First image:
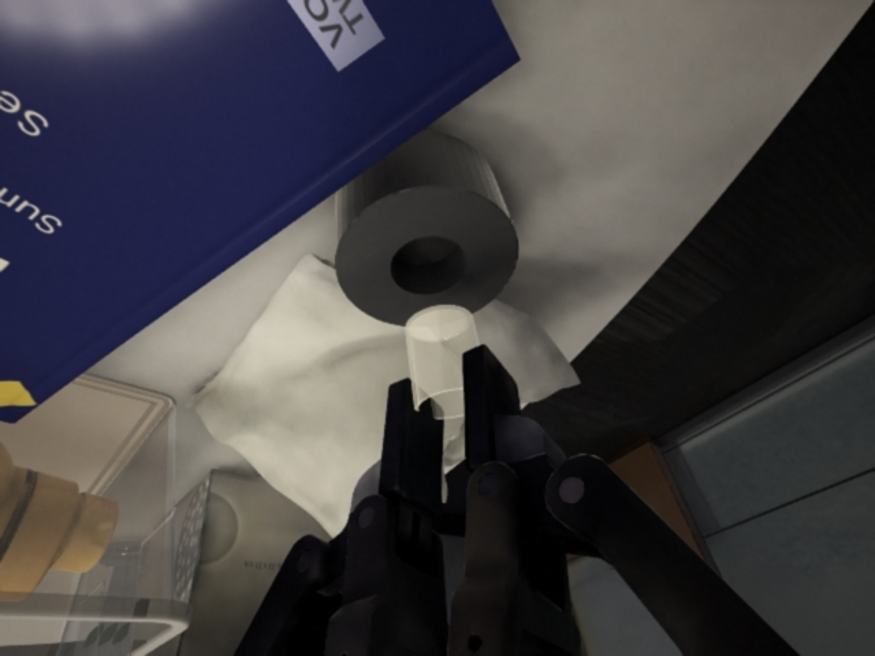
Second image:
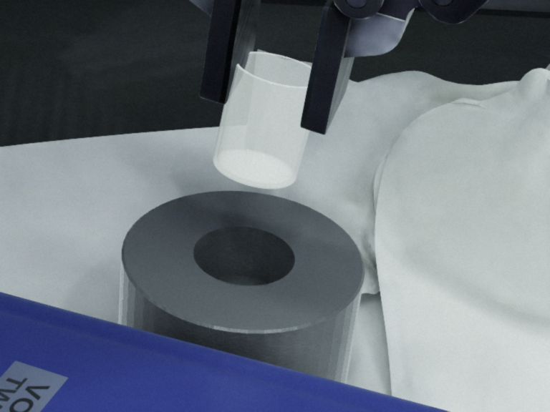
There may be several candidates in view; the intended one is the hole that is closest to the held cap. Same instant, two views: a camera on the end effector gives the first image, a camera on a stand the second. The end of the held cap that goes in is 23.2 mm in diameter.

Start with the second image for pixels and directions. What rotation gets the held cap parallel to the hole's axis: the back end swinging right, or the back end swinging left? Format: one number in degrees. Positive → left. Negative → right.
7.3
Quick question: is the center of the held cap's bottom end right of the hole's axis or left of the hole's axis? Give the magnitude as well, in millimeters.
Right, 0.2 mm
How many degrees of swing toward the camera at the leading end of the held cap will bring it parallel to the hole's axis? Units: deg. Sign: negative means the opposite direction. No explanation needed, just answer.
-8.0
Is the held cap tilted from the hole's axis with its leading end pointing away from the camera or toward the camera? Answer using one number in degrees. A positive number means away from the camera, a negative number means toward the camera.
-8.0
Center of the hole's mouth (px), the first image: (428, 267)
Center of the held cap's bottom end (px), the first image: (439, 322)
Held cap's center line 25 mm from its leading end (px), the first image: (451, 392)
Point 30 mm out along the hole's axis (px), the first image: (440, 328)
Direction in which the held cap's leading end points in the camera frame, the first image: [-0.15, -0.85, 0.50]
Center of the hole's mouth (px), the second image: (244, 255)
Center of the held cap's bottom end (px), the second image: (254, 170)
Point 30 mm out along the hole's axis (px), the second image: (254, 162)
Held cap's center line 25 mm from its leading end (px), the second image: (275, 83)
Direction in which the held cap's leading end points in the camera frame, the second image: [-0.23, 0.88, 0.41]
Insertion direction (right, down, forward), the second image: [-0.10, 0.84, 0.54]
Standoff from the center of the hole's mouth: 27.2 mm
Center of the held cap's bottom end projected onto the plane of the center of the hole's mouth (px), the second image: (245, 254)
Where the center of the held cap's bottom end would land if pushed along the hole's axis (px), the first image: (428, 267)
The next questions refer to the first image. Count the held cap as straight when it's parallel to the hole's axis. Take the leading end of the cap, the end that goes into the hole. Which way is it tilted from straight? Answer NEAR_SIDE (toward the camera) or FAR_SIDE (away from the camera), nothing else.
NEAR_SIDE
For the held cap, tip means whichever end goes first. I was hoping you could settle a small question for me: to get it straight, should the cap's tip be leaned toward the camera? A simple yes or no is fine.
No
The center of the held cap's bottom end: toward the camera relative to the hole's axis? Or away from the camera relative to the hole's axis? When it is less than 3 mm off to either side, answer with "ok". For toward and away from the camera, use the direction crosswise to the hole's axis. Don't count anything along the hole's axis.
ok
